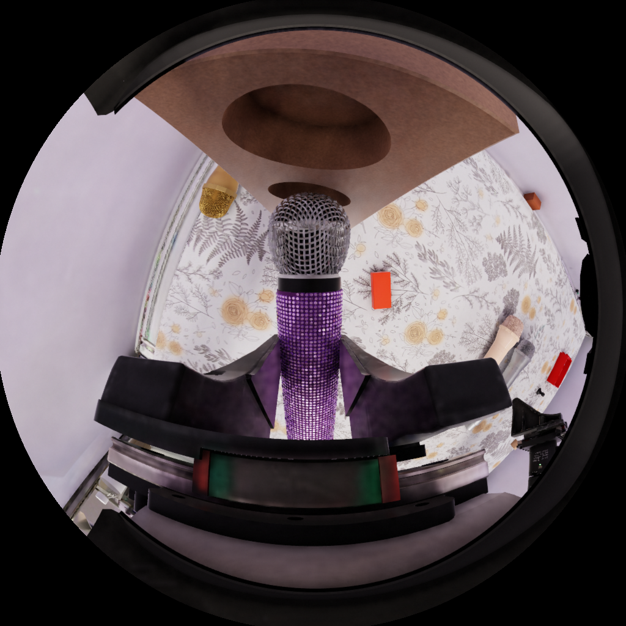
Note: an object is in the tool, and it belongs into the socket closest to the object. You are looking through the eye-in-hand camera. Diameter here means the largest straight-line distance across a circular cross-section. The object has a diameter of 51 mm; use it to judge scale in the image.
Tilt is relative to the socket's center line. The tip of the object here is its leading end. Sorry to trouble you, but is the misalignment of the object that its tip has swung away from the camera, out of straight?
Yes
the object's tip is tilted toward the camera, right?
no
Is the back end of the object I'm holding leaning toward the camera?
Yes.
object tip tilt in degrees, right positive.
-9.2
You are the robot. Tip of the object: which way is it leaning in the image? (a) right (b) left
b
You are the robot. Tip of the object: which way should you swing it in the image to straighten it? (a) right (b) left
a
